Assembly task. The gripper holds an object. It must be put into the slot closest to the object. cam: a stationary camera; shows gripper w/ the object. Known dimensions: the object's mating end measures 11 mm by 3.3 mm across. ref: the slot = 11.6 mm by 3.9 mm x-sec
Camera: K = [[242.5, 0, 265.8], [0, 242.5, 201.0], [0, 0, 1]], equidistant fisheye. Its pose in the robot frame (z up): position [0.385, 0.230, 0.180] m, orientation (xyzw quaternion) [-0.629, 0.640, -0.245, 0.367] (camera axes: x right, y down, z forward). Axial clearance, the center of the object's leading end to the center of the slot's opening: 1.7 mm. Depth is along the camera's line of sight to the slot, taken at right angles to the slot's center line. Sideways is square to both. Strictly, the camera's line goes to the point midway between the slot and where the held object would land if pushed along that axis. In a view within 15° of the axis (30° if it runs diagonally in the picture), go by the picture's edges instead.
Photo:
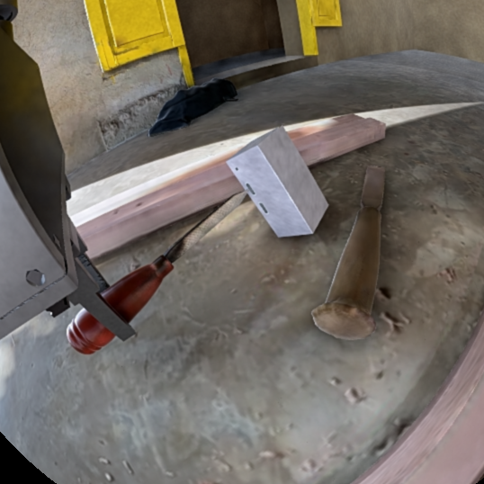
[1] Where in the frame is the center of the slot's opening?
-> [250, 189]

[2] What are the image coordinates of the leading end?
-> [248, 189]

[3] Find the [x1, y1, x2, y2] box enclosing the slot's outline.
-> [246, 183, 255, 194]

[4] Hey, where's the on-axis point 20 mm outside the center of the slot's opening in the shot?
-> [237, 203]

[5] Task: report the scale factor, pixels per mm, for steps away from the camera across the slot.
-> 0.7

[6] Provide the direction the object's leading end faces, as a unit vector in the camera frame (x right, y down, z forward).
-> [0.68, -0.61, 0.42]

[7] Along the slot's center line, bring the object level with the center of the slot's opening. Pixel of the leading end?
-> [249, 188]

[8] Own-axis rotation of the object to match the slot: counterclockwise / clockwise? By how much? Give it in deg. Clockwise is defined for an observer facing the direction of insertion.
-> Hard to tell from this view: probably between 2° counterclockwise and 32° counterclockwise. I'd look again from closer, or from another side.

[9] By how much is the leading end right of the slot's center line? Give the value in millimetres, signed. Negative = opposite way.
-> -1.1

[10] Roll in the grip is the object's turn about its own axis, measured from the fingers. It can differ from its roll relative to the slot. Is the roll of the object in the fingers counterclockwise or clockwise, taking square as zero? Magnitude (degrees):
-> Hard to tell from this view: probably between 2° counterclockwise and 31° counterclockwise. I'd look again from closer, or from another side.

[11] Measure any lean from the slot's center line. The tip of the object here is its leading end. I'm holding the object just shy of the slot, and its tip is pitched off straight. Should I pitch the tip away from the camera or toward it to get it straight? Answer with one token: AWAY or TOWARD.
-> AWAY

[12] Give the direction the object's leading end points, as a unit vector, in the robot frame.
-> [0.75, -0.66, 0.11]

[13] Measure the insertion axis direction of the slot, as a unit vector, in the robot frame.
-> [0.89, -0.45, 0.00]

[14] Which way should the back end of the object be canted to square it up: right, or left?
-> It should be canted right.
